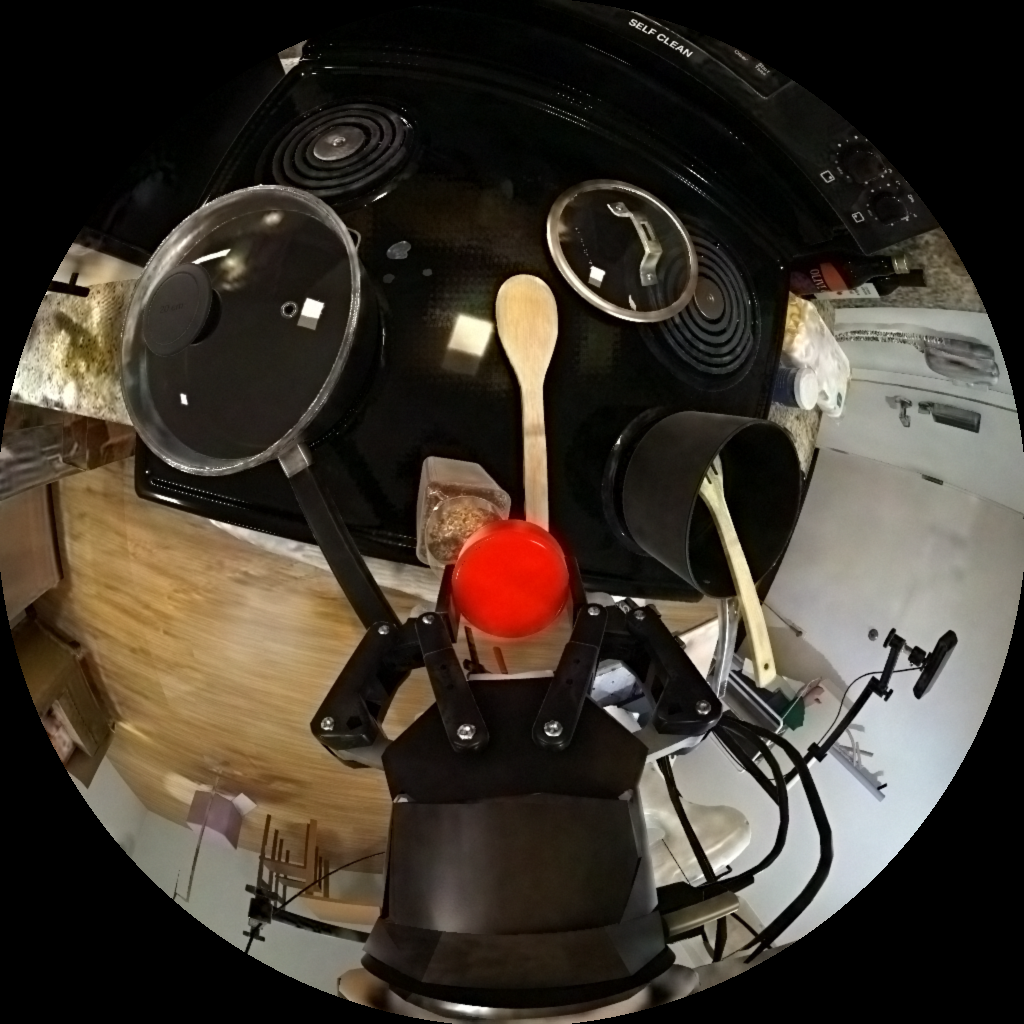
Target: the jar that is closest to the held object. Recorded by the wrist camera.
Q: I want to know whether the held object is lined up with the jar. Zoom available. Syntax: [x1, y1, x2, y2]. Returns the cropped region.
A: [360, 470, 600, 710]
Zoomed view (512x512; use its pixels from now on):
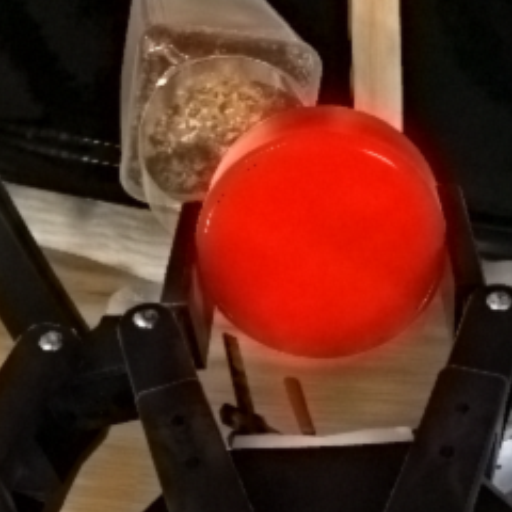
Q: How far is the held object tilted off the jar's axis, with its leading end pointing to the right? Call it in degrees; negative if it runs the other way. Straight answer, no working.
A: 13
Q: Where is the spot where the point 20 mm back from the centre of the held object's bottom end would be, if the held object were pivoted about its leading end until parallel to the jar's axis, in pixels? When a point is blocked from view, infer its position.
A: [345, 258]
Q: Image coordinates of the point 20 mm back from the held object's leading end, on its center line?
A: [321, 252]
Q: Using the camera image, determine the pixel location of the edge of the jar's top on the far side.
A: [270, 244]
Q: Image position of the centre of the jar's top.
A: [235, 170]
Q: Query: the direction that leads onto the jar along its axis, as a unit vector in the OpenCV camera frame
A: [-0.24, -0.30, 0.92]
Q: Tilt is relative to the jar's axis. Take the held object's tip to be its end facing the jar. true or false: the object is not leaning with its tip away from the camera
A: false
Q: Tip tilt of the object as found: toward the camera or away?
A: As found, the tip is tilted 10° away from the camera.
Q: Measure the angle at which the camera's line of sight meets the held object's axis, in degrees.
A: 23 degrees
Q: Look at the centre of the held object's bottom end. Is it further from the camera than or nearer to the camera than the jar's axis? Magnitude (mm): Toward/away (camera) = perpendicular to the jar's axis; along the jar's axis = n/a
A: further, 9.4 mm
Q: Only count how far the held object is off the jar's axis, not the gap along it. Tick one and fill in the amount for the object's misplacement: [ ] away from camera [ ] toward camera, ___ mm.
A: Away from camera, 9.4 mm
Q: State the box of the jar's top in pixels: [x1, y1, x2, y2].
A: [141, 80, 327, 252]
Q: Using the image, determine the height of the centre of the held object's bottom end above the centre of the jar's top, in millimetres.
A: 25.2 mm
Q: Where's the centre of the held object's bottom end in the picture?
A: [323, 217]
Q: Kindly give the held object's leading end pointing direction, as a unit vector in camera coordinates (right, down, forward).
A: [0.03, -0.22, 0.97]
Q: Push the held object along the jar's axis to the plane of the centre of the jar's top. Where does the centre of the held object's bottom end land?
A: [301, 176]
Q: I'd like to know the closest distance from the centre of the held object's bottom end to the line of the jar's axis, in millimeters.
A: 18.2 mm
